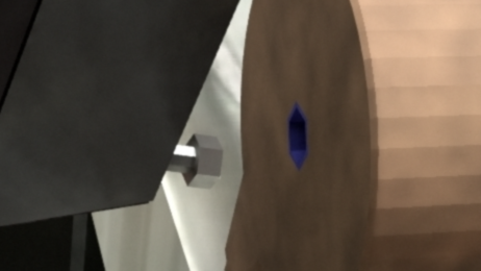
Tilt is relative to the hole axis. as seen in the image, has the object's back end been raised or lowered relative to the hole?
it's been raised.

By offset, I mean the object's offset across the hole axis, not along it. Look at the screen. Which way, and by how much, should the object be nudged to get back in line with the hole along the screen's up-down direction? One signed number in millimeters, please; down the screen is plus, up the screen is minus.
-2 mm

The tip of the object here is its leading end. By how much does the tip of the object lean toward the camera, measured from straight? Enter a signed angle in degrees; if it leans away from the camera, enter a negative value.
-5.6°

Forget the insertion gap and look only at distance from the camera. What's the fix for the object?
Move it away from the camera.

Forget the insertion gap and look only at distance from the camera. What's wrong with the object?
Too close to the camera.

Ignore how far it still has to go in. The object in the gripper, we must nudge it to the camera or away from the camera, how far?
Away from the camera, 9 mm.
